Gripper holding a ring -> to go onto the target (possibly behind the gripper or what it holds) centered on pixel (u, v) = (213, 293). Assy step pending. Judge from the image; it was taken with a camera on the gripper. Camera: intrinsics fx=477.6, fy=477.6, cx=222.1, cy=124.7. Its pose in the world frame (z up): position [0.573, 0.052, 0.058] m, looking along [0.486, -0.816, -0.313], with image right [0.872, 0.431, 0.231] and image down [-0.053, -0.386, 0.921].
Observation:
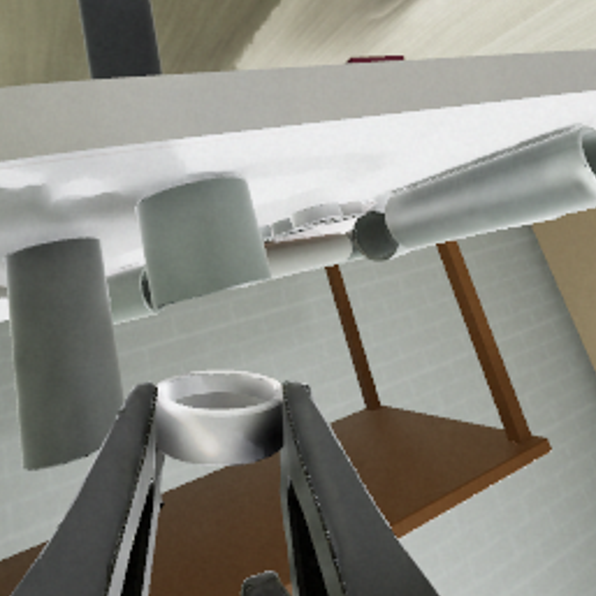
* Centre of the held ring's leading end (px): x=219, y=388
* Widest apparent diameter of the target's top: 123 px
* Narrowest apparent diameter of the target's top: 2 px
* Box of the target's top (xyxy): [153, 278, 272, 308]
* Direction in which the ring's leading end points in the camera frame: [0.00, -0.98, 0.22]
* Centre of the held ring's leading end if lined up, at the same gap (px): x=232, y=381
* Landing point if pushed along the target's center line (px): x=200, y=296

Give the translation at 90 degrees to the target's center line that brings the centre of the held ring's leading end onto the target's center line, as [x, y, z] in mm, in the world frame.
[4.0, -1.9, 0.0]

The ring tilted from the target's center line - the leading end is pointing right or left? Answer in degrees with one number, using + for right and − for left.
13.0

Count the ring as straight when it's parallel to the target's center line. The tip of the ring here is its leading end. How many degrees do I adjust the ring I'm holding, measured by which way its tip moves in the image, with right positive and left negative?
-13.0°

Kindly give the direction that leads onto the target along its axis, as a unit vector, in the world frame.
[0.00, 0.00, -1.00]

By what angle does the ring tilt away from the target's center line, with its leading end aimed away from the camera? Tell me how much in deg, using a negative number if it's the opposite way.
-7.0

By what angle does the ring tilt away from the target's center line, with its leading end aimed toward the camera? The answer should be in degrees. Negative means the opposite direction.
7.0
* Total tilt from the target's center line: 14.7°
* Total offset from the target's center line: 4.4 mm
